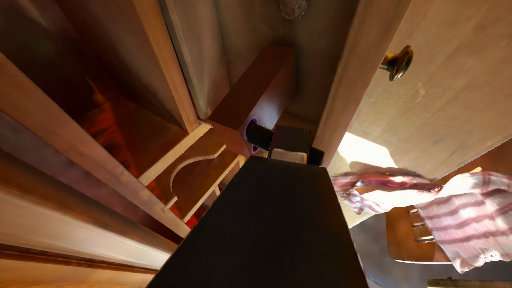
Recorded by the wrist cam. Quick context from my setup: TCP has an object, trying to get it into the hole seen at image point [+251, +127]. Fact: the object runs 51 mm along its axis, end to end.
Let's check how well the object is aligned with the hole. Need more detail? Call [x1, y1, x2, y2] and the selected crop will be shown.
[210, 80, 340, 210]
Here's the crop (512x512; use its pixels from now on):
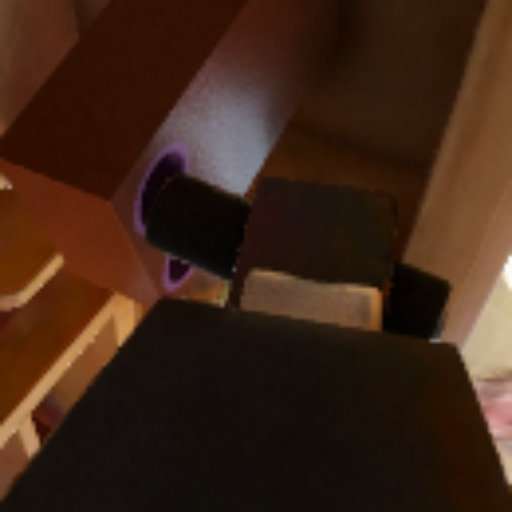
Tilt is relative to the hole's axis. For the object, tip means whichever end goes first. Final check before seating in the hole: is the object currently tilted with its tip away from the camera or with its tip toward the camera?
It is tilted with its tip 4.7° toward the camera.
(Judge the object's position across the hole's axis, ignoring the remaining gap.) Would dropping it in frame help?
No
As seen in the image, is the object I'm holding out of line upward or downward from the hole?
downward
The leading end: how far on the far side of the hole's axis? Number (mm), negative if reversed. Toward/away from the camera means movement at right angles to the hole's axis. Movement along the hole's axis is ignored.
-8.3
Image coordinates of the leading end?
[162, 207]
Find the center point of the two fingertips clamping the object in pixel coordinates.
[318, 235]
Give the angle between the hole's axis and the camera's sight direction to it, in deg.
62.4°
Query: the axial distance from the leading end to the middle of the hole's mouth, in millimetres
5.6 mm
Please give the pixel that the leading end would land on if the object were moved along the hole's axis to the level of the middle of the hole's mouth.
[136, 197]
